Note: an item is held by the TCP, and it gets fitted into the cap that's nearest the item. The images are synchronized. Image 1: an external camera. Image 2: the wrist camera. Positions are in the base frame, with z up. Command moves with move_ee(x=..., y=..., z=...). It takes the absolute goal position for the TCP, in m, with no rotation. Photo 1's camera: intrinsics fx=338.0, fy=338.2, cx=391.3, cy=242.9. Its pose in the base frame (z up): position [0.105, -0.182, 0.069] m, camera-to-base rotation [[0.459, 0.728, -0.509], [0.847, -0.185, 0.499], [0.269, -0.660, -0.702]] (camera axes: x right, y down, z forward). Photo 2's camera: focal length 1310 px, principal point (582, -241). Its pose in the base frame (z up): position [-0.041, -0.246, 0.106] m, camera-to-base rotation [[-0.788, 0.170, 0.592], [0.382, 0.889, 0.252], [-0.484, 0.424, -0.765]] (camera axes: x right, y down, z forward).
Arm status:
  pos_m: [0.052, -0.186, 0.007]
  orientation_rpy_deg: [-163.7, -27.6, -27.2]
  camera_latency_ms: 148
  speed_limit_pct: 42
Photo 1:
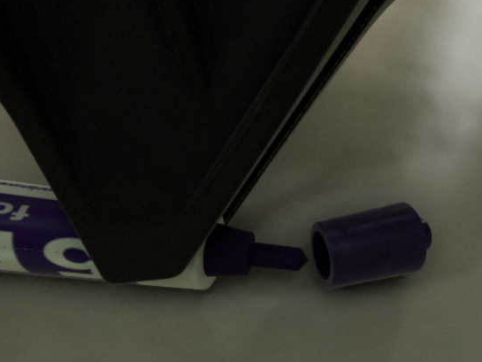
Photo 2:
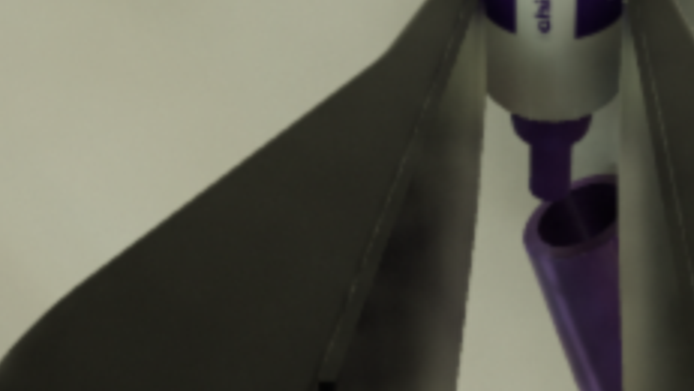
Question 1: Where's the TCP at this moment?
[0.052, -0.186, 0.007]
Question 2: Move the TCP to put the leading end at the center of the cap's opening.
move_ee(x=0.050, y=-0.182, z=0.005)
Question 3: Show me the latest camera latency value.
148 ms
